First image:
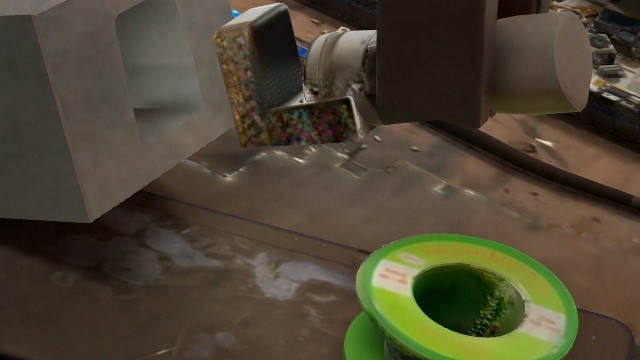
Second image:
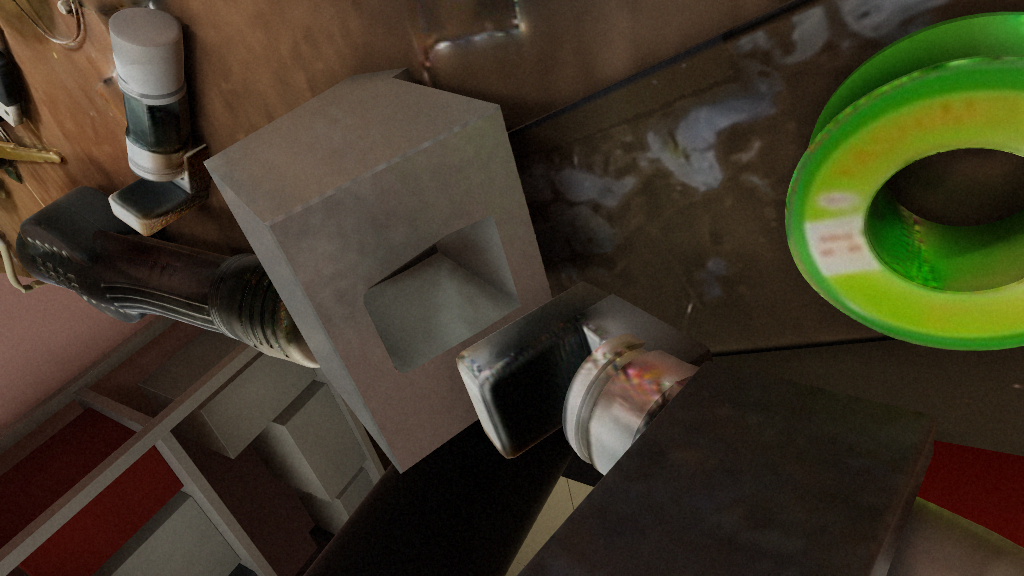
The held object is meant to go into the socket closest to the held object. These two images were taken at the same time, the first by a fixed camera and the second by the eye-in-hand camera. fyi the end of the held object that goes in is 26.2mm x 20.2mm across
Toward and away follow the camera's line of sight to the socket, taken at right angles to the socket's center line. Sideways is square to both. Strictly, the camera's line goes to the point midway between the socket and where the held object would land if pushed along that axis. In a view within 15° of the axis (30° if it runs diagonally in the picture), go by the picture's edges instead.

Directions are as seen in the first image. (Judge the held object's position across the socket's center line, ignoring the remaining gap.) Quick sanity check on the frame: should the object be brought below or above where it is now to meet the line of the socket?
Above
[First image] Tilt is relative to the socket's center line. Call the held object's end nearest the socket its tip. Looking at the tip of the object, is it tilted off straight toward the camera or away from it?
Toward
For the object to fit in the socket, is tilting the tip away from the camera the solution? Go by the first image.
Yes
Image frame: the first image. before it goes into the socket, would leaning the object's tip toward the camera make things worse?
yes
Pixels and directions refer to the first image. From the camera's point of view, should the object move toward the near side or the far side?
Toward the far side.
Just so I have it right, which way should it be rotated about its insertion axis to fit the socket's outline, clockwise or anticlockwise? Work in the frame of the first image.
Anticlockwise
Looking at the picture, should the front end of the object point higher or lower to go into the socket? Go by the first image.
higher
